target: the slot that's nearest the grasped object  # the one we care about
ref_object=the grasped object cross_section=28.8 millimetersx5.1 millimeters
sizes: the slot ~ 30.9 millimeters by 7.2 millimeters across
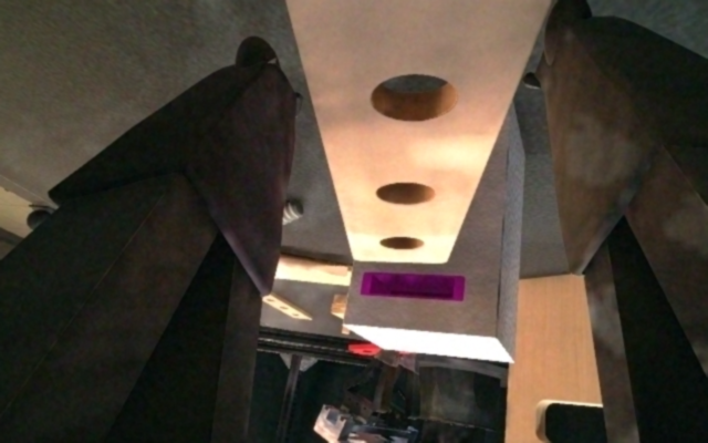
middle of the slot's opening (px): [410, 285]
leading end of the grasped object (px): [400, 254]
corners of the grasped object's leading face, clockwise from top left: [355, 245], [445, 247], [445, 263], [355, 261]
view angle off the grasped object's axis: 15 degrees
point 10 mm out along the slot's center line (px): [402, 277]
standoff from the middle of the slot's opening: 26 mm
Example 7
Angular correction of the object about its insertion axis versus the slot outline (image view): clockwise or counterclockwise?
clockwise
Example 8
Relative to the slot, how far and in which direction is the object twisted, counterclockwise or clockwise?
It's twisted 6° counterclockwise.
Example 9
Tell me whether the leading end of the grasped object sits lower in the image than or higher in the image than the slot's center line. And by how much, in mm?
2 mm higher
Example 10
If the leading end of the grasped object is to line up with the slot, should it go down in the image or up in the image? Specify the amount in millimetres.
2 mm down
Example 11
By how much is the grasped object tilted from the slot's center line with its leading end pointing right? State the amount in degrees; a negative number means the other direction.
-19
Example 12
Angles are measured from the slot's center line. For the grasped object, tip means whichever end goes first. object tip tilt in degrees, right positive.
-19
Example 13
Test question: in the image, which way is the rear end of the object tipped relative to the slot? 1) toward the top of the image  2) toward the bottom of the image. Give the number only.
2
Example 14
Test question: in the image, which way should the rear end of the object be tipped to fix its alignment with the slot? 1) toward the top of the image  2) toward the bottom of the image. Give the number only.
1
